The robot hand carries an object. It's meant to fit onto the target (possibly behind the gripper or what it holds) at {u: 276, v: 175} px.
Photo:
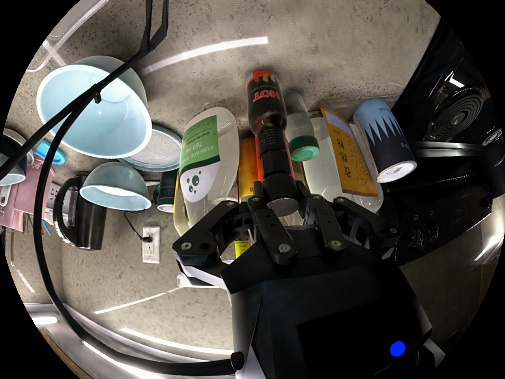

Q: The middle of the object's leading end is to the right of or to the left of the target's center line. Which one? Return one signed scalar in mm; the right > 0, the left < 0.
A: -0.1
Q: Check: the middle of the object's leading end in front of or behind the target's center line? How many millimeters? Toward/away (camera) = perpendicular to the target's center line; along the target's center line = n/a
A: Hard to tell from this view: somewhere between 9.0 mm in front and 2.0 mm behind. A closer look or another angle would help.
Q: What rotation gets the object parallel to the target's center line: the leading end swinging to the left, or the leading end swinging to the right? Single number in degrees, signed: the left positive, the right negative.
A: -2.0
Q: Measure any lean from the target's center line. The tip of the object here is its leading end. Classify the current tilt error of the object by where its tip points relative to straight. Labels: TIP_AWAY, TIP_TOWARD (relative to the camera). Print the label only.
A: TIP_AWAY
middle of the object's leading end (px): (277, 185)
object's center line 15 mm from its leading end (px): (280, 198)
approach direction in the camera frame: [-0.08, -0.94, 0.33]
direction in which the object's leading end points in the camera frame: [-0.06, -0.79, 0.61]
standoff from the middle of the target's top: 11.9 mm
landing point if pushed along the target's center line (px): (276, 174)
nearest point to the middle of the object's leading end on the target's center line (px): (278, 186)
